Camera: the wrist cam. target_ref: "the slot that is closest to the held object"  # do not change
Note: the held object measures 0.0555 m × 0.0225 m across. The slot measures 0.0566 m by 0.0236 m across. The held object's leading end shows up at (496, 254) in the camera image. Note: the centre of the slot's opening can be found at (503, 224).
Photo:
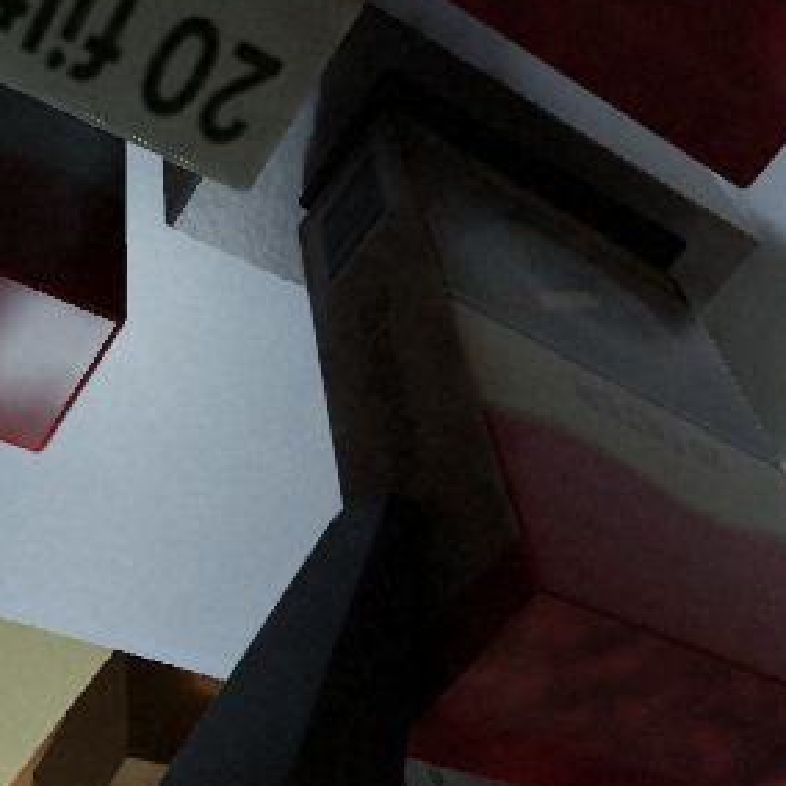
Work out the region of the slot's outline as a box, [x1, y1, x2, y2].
[295, 65, 690, 353]
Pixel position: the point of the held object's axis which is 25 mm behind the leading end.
(535, 356)
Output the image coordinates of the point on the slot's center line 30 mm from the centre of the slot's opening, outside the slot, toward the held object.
(556, 342)
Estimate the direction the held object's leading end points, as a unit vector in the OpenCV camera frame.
[-0.21, -0.63, 0.75]
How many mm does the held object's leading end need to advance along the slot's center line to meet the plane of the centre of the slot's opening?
2.8 mm
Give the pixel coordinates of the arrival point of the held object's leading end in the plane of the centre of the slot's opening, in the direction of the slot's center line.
(492, 244)
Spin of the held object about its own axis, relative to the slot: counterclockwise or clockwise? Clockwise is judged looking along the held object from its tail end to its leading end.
clockwise
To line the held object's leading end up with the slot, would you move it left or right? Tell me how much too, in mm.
2.7 mm right
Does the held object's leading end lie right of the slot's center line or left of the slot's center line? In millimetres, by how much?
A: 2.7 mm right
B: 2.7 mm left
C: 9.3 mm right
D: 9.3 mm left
B
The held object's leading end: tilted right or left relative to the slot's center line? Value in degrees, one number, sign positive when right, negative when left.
1.2
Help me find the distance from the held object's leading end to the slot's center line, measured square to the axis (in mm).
3.6
